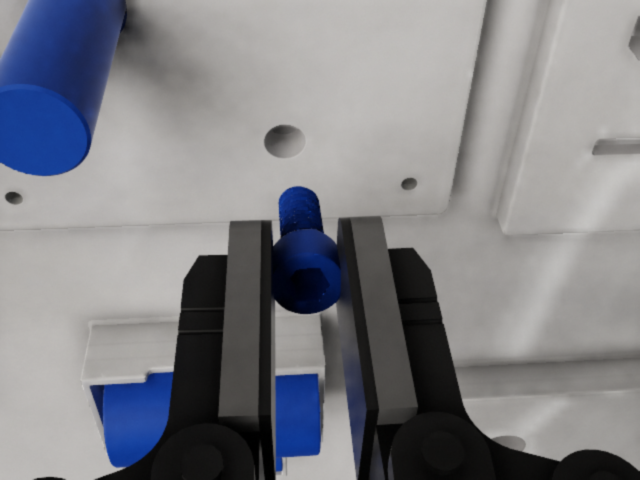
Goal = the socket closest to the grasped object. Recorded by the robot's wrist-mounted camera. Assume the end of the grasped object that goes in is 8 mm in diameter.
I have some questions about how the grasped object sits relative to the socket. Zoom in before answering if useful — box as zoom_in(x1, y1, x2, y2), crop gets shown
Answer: zoom_in(180, 80, 430, 330)
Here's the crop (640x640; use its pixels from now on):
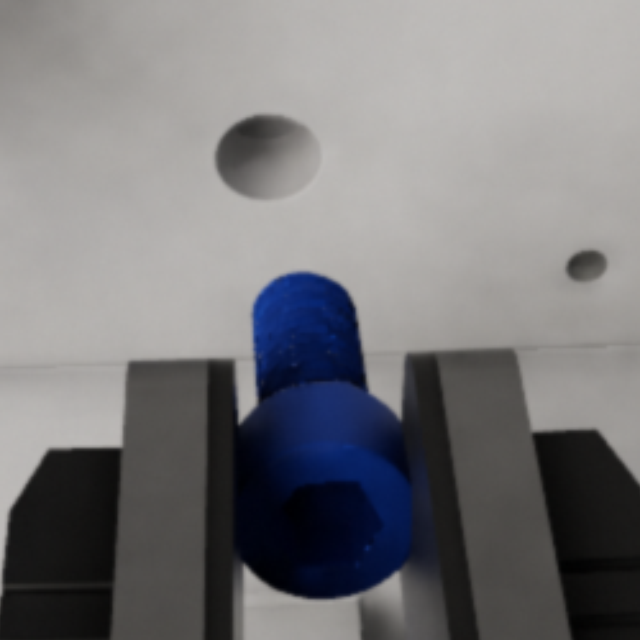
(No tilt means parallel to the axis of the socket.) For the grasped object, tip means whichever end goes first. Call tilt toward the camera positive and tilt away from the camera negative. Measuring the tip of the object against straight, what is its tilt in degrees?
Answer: -11.5°
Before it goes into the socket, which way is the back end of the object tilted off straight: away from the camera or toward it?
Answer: The back end is tilted 11.5° toward the camera.
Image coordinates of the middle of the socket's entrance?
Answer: x=269, y=159
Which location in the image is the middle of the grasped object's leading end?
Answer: x=304, y=314
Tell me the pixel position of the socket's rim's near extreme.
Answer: x=265, y=115
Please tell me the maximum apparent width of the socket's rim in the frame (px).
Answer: 104 px
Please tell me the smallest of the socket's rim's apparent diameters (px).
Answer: 85 px
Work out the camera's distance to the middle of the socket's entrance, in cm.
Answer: 16.0 cm
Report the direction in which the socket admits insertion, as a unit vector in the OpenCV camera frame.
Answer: [-0.08, -0.69, 0.72]
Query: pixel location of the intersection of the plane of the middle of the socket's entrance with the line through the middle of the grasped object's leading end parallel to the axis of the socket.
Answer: x=290, y=158
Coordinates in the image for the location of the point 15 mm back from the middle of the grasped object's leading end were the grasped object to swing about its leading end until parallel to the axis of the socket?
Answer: x=315, y=450
